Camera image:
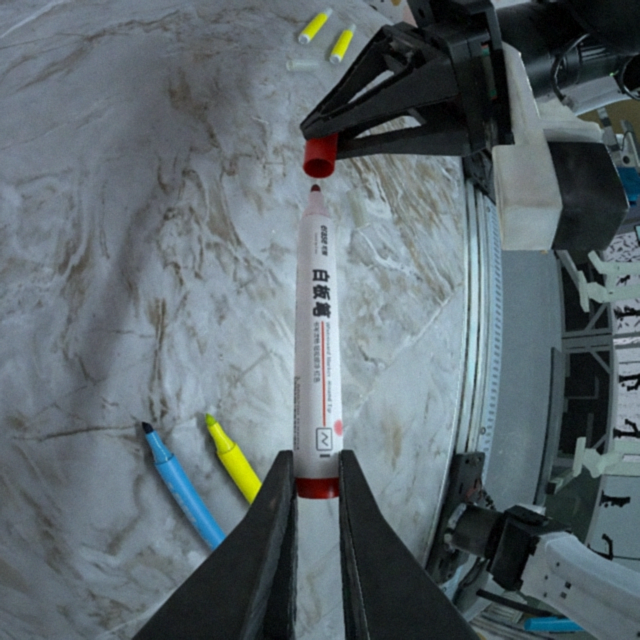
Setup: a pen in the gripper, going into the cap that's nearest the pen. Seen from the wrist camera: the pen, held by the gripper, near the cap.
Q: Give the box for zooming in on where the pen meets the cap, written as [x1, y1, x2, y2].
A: [240, 140, 360, 260]
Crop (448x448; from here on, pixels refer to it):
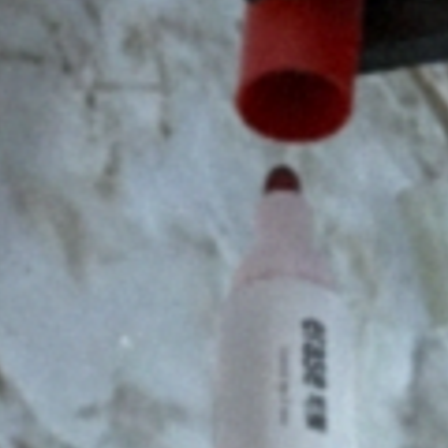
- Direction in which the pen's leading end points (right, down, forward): [-0.01, -0.92, 0.39]
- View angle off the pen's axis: 42°

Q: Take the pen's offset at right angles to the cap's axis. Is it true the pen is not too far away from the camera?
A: No

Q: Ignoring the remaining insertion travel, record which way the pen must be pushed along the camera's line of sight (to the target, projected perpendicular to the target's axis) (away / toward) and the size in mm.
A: Toward, 3 mm
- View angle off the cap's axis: 46°

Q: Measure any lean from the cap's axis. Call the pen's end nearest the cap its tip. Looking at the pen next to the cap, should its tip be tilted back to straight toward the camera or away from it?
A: Its tip should be tilted back toward the camera.

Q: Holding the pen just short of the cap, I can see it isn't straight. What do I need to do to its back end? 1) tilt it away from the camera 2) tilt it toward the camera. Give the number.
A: 1
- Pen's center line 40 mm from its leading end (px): (283, 415)
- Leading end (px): (282, 168)
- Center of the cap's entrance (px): (293, 106)
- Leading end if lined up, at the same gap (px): (289, 156)
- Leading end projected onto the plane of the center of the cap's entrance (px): (286, 118)
